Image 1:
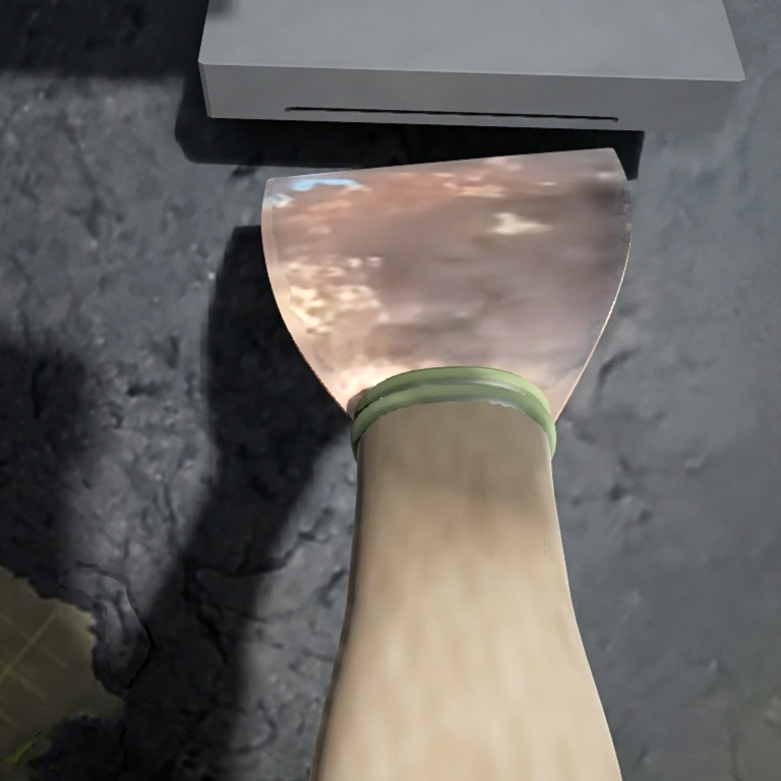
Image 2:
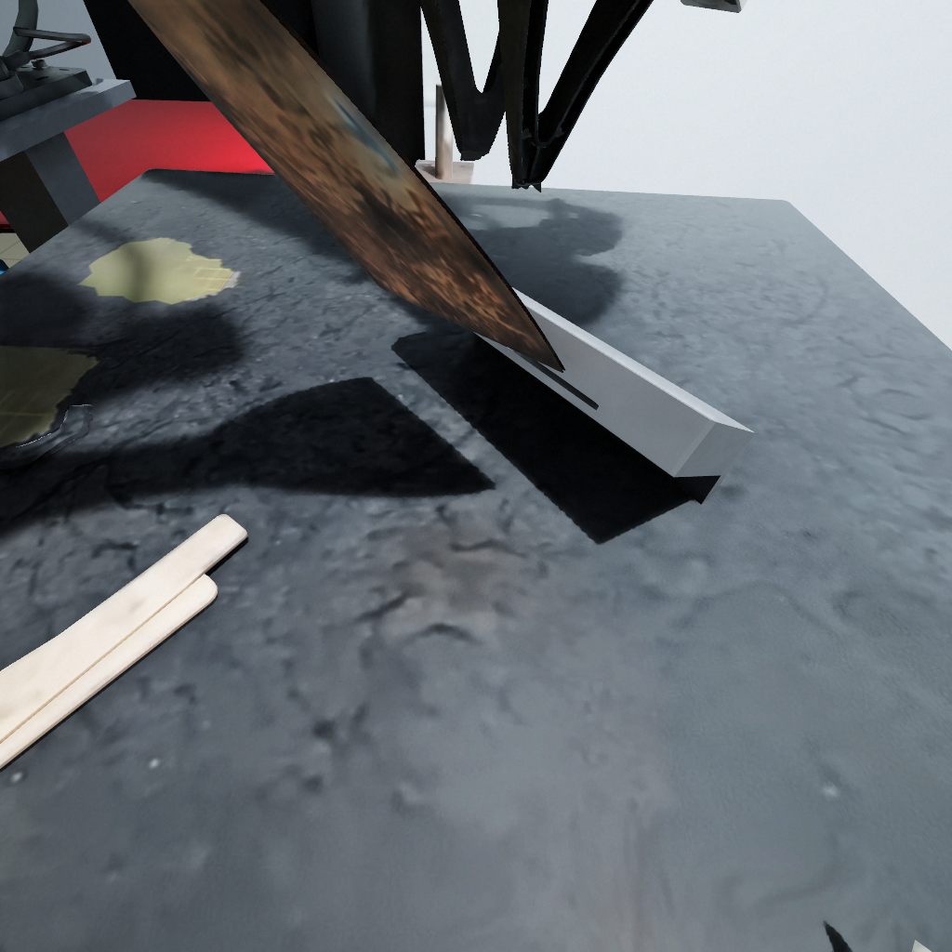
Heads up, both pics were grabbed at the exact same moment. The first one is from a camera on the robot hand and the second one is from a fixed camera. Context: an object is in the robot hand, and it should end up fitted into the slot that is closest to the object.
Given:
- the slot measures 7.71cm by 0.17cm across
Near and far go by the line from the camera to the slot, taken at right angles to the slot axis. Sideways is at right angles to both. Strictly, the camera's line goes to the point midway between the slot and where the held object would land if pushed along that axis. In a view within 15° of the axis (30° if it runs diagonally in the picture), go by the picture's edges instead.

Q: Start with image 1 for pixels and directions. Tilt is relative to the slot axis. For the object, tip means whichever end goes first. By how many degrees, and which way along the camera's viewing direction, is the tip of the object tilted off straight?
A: 21.8° away from the camera
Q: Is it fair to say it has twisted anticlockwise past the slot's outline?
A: Yes
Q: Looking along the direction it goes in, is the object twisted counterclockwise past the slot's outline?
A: Yes.
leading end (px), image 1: (438, 163)
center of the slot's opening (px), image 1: (452, 114)
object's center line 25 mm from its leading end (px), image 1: (439, 211)
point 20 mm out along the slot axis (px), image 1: (454, 176)
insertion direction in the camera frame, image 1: [0.01, -0.85, 0.53]
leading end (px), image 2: (459, 324)
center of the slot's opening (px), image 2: (502, 340)
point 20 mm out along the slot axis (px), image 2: (456, 324)
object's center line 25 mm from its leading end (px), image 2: (406, 262)
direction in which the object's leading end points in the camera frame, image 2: [0.47, 0.31, 0.83]
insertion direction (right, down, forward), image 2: [0.66, -0.01, 0.75]
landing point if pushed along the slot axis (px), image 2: (494, 336)
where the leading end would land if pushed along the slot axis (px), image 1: (437, 114)
